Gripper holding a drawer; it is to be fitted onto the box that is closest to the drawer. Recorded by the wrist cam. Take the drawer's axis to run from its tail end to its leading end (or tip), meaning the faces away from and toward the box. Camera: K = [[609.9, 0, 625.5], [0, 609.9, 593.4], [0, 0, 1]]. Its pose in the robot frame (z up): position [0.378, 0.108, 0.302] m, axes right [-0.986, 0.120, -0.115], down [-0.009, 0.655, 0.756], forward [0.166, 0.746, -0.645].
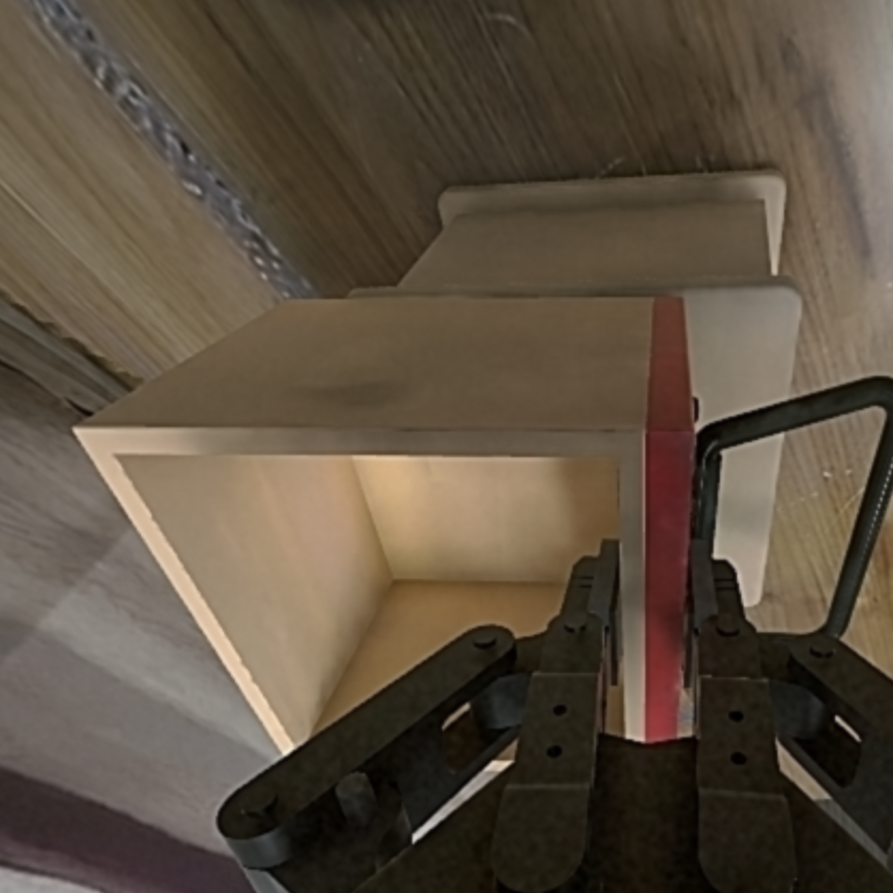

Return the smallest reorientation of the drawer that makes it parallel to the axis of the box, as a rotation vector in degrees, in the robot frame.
[-9, 5, 0]

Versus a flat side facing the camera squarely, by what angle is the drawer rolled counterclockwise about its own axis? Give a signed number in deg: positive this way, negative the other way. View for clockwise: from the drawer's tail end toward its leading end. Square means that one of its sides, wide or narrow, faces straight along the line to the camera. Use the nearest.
27

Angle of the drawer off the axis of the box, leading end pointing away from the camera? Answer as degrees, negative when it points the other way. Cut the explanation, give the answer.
10

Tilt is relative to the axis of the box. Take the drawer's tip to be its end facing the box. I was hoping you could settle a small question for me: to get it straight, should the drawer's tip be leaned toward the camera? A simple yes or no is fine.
Yes

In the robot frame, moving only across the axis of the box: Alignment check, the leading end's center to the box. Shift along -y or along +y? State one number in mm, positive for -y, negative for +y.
-23

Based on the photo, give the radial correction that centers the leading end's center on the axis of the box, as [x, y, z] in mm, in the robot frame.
[-21.7, 22.9, 0.0]

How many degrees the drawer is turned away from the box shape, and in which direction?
3° clockwise

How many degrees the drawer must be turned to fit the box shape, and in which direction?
3° counterclockwise

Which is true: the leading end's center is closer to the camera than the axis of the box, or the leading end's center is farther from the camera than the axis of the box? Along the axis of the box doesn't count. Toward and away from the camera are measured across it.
closer

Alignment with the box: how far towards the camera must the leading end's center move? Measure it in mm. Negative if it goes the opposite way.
-11

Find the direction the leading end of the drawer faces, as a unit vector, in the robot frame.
[0.08, 0.15, -0.99]

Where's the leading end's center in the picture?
x=508, y=466

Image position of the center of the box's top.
x=586, y=483

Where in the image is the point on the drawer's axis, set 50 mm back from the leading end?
x=476, y=549

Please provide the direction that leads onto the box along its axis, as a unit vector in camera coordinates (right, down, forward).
[0.12, -0.76, 0.64]

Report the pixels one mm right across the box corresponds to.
2.5

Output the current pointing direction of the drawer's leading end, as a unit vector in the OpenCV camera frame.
[0.05, -0.65, 0.76]

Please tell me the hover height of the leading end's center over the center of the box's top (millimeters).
18 mm

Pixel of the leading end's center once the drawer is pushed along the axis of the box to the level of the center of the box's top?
x=520, y=437

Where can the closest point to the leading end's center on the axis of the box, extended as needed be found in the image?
x=578, y=513
